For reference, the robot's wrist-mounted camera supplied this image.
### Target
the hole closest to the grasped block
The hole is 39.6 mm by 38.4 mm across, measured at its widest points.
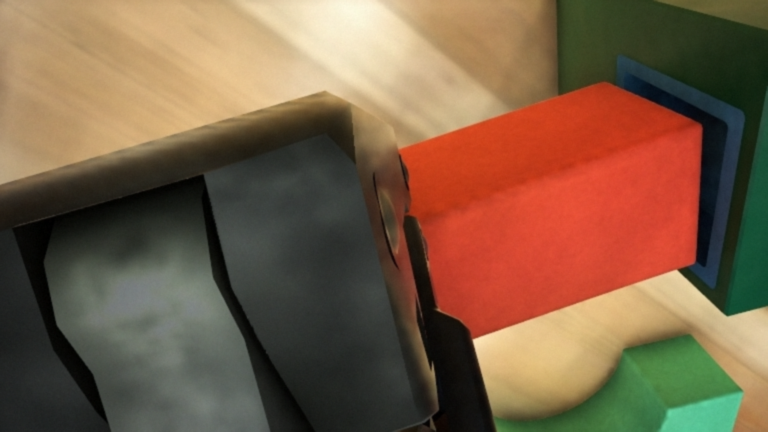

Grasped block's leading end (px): (650, 166)
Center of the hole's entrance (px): (663, 165)
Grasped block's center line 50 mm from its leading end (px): (463, 227)
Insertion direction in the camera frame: [0.97, -0.24, 0.03]
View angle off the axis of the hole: 60°
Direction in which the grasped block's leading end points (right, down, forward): [0.95, -0.31, 0.03]
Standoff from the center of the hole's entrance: 3.3 mm
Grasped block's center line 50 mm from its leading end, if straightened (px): (459, 214)
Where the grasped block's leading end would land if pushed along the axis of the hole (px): (662, 163)

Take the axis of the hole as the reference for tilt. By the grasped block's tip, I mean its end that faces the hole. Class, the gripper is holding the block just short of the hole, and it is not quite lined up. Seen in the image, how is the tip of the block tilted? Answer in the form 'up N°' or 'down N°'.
up 4°

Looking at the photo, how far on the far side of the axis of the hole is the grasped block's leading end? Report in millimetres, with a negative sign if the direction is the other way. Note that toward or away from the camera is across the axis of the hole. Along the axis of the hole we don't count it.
0.1

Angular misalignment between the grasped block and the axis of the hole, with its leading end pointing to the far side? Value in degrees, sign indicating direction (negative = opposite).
0

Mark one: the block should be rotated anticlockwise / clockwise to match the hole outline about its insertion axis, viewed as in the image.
clockwise

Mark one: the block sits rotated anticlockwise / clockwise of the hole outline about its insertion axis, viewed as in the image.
anticlockwise

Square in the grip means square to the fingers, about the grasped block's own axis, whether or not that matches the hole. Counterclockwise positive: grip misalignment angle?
+2°

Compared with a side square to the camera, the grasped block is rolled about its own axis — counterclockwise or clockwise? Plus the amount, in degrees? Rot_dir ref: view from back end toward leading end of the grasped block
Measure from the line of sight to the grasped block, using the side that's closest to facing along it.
Clockwise, 33°
